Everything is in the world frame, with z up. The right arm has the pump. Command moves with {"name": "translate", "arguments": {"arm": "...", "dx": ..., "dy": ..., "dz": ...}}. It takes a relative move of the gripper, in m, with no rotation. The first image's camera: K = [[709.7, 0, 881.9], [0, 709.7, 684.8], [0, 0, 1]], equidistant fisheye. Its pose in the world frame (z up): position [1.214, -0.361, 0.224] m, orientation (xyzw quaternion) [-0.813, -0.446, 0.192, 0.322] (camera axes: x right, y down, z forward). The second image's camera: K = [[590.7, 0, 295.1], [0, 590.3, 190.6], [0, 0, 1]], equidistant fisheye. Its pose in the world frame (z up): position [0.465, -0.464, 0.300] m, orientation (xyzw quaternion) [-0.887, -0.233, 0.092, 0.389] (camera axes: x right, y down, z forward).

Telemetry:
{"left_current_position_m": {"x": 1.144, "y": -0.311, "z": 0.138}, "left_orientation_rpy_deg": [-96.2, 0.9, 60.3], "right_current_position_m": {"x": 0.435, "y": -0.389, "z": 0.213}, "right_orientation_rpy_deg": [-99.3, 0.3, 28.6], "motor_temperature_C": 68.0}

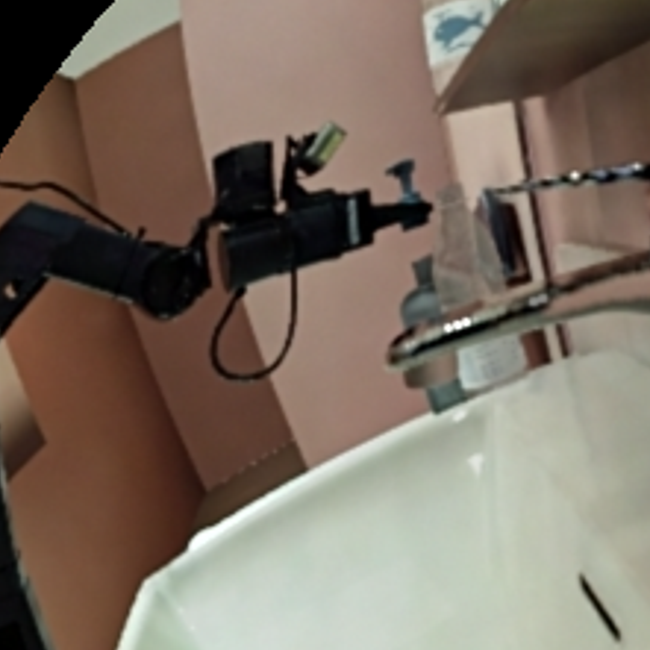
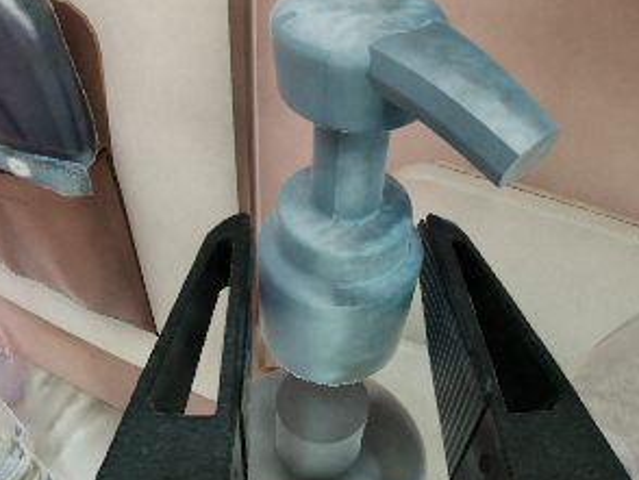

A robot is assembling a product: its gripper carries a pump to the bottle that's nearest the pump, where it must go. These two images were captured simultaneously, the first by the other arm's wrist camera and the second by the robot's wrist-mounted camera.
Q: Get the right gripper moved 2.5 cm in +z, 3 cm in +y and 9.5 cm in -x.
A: {"name": "translate", "arguments": {"arm": "right", "dx": -0.095, "dy": 0.030, "dz": 0.025}}
